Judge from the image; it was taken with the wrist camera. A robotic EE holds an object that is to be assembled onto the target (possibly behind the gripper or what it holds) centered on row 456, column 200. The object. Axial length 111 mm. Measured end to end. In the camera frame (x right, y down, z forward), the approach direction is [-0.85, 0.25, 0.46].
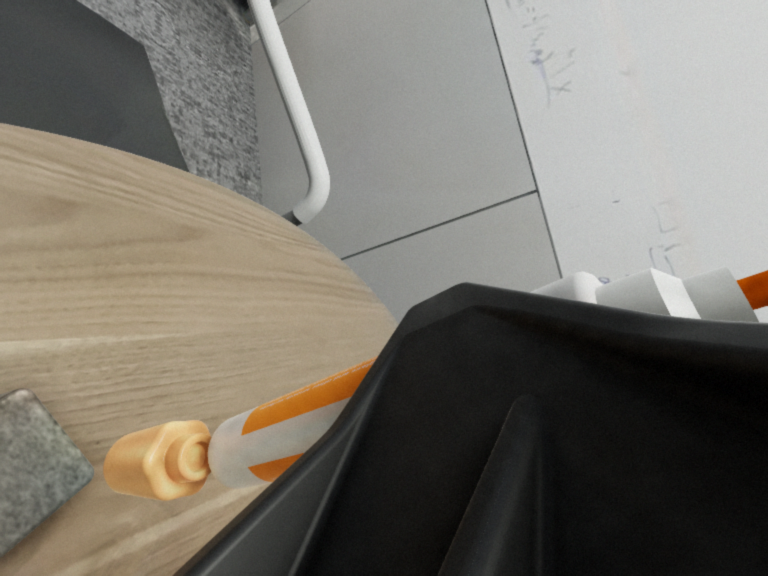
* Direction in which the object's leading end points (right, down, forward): [-0.71, 0.39, 0.58]
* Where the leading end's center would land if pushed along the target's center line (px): (229, 451)
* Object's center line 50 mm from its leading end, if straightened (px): (413, 436)

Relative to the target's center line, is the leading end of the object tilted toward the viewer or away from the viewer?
Away

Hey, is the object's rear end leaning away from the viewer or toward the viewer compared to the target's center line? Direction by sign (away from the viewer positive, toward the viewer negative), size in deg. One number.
-12

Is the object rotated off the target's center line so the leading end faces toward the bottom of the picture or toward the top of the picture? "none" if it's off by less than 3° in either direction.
Down

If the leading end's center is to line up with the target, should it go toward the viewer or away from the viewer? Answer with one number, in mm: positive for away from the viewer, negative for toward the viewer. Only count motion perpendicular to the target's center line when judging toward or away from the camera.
-9

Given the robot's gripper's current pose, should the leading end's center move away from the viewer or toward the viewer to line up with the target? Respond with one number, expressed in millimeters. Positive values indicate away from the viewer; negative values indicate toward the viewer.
-9
